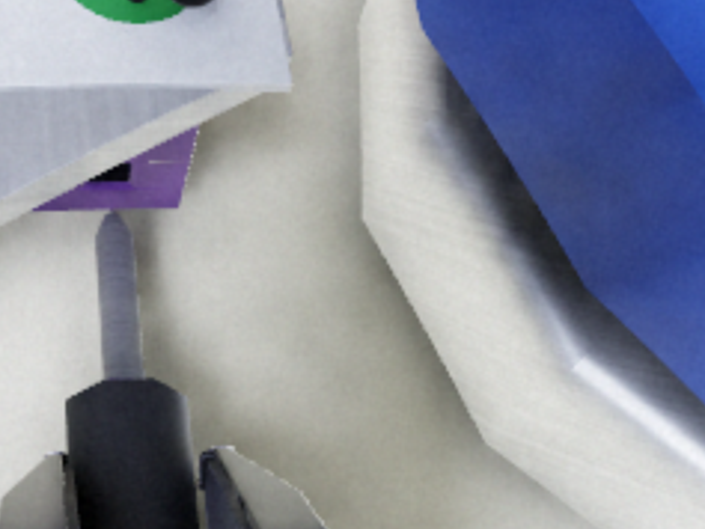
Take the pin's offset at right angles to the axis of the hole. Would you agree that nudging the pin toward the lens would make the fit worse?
Yes
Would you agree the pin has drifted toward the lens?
Yes
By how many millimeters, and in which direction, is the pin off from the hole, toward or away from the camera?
4.0 mm toward the camera
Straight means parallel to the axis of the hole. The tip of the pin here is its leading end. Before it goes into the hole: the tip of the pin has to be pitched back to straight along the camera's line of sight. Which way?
Toward the lens
